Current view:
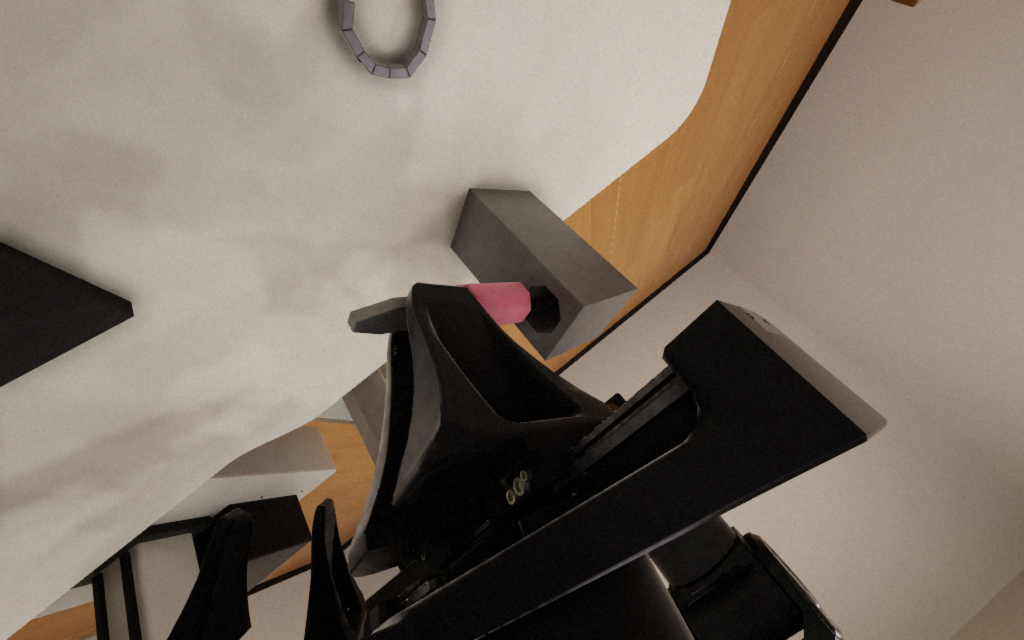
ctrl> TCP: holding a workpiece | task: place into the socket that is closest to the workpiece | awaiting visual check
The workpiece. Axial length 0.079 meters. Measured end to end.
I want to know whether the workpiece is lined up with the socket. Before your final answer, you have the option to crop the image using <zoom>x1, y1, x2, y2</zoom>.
<zoom>480, 220, 600, 340</zoom>
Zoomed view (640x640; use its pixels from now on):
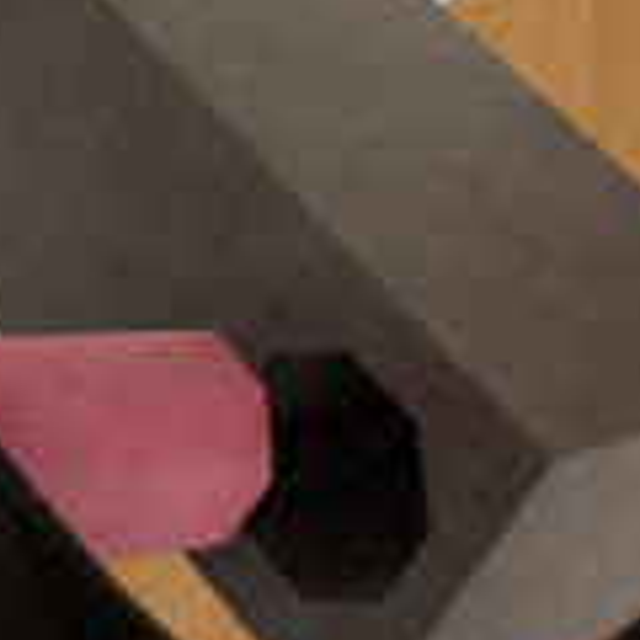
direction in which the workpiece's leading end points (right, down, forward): [0.66, -0.11, 0.74]
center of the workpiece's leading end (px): (194, 437)
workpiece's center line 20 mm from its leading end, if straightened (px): (25, 481)
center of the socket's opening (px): (323, 478)
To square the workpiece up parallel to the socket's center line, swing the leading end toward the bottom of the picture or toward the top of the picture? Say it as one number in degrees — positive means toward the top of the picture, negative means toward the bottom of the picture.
6
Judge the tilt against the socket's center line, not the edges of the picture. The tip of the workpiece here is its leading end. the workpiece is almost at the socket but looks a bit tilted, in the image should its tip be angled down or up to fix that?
its tip should be angled up.
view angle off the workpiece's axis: 41°
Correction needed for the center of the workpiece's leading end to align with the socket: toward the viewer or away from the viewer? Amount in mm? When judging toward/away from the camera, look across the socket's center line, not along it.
toward, 2.8 mm
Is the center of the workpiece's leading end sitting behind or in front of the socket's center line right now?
behind
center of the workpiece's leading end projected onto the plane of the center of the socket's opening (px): (283, 413)
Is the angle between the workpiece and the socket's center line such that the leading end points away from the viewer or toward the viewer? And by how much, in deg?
away, 7°
